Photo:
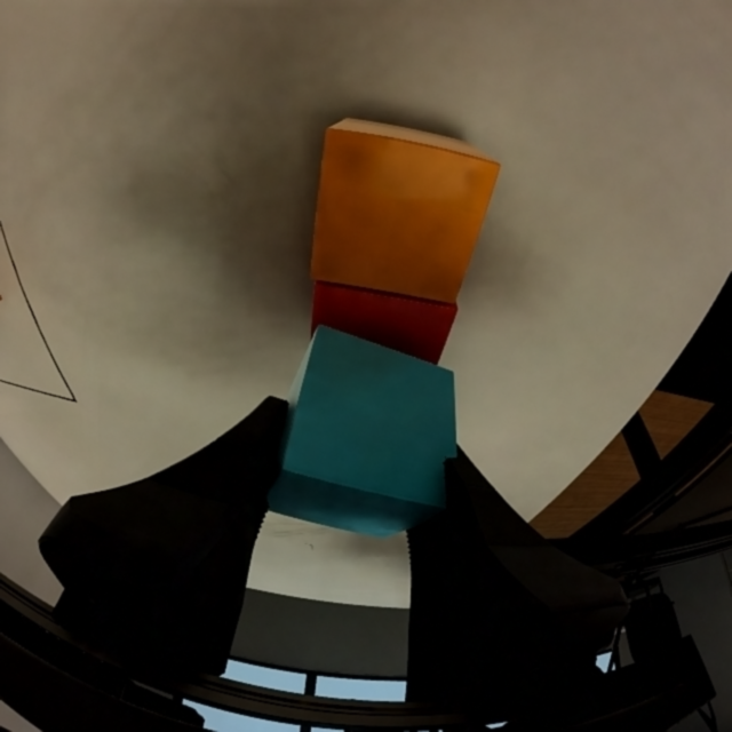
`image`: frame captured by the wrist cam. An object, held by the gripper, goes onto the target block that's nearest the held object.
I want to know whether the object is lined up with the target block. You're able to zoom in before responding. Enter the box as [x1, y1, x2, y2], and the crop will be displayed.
[170, 120, 590, 540]
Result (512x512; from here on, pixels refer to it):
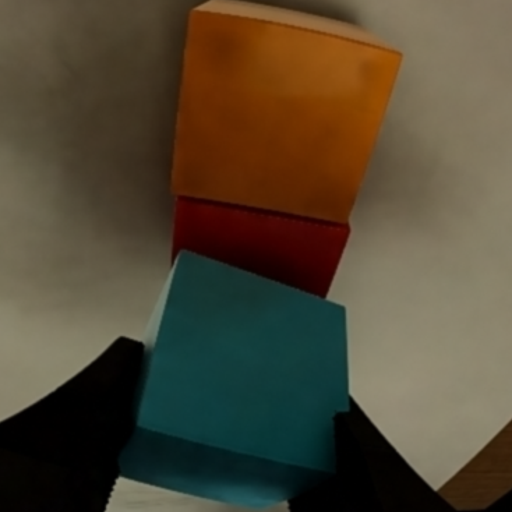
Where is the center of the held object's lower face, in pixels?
(234, 324)
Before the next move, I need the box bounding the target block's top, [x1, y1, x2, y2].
[166, 199, 352, 348]
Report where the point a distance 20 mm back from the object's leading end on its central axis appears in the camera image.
(224, 395)
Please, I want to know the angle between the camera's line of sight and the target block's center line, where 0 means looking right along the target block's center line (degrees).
40
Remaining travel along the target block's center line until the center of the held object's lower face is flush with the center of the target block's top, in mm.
5.8 mm
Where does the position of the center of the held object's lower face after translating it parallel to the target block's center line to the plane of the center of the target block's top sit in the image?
(235, 308)
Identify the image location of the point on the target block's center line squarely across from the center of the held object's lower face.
(248, 298)
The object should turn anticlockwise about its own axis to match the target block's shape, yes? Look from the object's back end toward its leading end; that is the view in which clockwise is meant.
yes
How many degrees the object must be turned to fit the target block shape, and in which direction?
14° counterclockwise
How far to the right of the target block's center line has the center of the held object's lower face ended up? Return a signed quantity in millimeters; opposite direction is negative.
-3.0
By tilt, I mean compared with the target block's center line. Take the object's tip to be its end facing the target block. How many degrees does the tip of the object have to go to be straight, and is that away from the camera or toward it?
10°, away from the camera
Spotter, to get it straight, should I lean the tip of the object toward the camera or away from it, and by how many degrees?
Away from the camera, 10°
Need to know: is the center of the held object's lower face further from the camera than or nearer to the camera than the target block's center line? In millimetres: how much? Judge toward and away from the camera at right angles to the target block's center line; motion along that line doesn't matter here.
8.9 mm further
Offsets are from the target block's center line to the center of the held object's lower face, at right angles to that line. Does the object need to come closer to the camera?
Yes.
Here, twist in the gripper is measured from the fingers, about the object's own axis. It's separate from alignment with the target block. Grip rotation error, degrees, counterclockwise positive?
-10°
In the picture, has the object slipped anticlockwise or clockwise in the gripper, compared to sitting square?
clockwise
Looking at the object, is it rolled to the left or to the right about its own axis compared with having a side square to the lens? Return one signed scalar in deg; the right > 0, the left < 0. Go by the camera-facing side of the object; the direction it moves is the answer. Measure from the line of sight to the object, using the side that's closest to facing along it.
17
